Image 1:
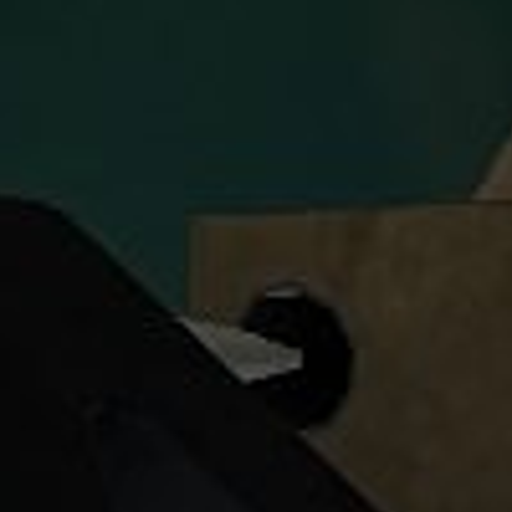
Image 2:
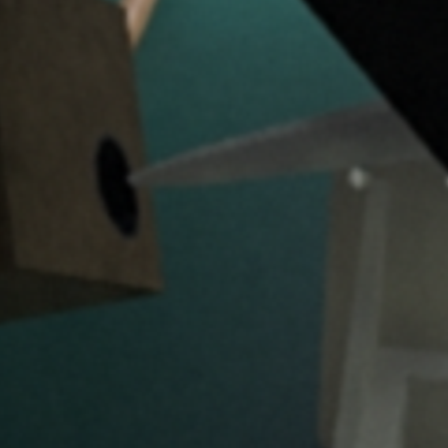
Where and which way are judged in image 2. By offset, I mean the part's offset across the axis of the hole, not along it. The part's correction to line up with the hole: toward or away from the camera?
Away
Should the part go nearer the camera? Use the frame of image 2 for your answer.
No
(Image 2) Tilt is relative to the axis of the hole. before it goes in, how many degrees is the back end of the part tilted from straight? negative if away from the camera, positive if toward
-2°
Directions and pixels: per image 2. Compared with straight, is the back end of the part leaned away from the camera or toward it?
Away from the camera
